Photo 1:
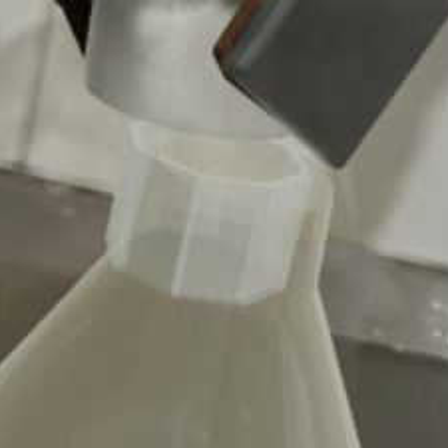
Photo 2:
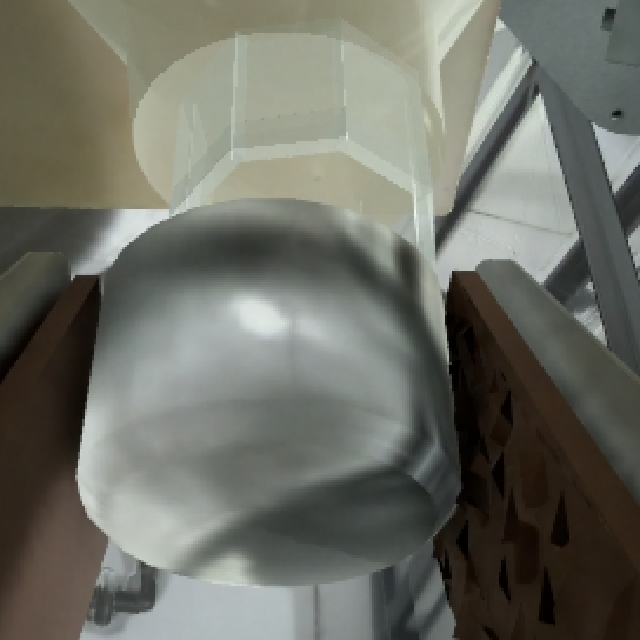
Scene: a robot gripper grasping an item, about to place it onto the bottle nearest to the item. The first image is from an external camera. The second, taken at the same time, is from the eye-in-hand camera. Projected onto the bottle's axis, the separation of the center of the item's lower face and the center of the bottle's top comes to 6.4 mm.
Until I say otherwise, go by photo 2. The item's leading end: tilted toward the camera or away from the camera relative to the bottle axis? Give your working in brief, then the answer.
Leading end at [272, 317]
20 mm back along its center line: [268, 524]
If it were straight, that would be at [272, 518]
The difference has a component of 6.0 px away from the camera
At about 6.17 px/mm, that's 6.0 / 6.17 = 1.0 mm
Its back end leans asin(1.0 / 20) = 3° that way, so its leading end points toward the camera
=> Toward

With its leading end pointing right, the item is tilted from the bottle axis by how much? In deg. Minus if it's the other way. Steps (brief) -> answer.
Leading end at [272, 317]
20 mm back along its center line: [268, 524]
If it were straight, that would be at [272, 518]
The difference has a component of 4.7 px left
At about 13.04 px/mm, that's 4.7 / 13.04 = 0.4 mm
Its back end leans asin(0.4 / 20) = 1° that way, so its leading end points right
=> 1

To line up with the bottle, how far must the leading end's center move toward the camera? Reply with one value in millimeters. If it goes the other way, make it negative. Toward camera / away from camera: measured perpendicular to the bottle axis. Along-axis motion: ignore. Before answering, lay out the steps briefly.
Photo 2: leading end at [272, 317], bottle at [307, 243]
Photo 1: leading end at [199, 94], bottle at [220, 149]
Let g be the gap along the axis, d the offset away from photo 2's camera, and s the offset to the right in photo 2
s ≈ -3.2 mm
In photo 2 it looks 6.4 mm out along the axis: 0.72 g + 0.7 d + 0.02 s = 6.4
In photo 1 it looks 6.0 mm out along the axis: 0.95 g - 0.25 d - 0.2 s = 6.0
Solving: g = 6.4 mm, d = 2.7 mm
=> 2.7

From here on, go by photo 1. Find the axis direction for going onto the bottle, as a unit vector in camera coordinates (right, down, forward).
[-0.24, 0.88, 0.40]

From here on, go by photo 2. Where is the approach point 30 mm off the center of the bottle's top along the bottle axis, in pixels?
[315, 545]

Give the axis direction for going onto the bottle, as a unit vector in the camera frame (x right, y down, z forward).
[-0.01, -0.81, 0.59]

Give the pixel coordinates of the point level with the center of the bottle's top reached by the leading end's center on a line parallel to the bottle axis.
[272, 264]

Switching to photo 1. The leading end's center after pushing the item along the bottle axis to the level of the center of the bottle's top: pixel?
[189, 141]
